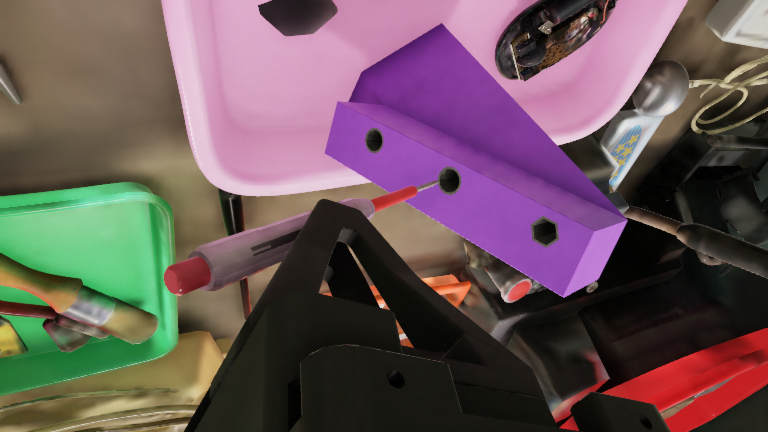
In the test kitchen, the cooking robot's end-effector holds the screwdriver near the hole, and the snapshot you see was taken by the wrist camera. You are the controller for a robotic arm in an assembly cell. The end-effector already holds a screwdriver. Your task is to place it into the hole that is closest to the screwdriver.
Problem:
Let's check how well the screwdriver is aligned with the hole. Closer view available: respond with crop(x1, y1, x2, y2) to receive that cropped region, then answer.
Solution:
crop(380, 140, 480, 240)
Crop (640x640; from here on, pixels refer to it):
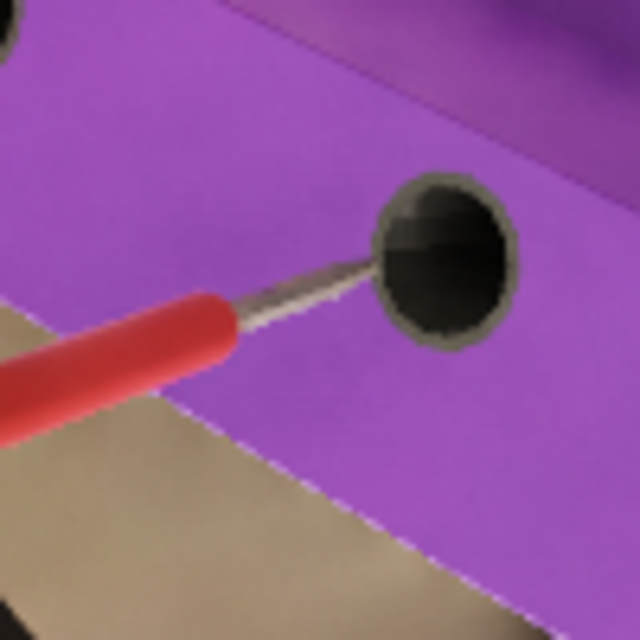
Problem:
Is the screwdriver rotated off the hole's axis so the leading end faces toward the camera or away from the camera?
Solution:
Away
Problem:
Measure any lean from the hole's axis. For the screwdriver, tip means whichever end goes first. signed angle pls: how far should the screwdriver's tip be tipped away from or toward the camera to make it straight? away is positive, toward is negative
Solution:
-7°
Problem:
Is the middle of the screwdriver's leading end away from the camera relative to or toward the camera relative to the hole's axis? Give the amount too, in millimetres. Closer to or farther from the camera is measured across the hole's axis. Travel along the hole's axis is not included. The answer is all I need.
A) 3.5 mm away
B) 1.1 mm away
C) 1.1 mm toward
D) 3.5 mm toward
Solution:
A
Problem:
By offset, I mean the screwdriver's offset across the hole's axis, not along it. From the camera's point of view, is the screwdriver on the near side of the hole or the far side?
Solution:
The far side.
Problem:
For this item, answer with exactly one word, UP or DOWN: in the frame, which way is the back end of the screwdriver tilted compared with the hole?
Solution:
DOWN
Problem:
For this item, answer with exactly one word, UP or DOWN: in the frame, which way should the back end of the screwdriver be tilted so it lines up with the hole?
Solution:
UP
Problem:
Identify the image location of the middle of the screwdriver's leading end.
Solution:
[373, 264]
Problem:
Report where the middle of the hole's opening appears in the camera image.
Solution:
[444, 261]
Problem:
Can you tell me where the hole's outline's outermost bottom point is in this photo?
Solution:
[450, 337]
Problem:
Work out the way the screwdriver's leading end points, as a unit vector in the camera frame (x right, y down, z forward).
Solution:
[0.55, -0.23, 0.80]
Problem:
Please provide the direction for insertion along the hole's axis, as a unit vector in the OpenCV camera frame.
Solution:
[0.66, -0.10, 0.74]
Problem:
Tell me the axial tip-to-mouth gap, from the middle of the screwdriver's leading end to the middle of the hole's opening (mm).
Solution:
3.3 mm
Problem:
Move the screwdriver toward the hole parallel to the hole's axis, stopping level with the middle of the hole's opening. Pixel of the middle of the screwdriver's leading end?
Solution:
[401, 261]
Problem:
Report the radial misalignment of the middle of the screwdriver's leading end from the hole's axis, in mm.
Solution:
3.5 mm
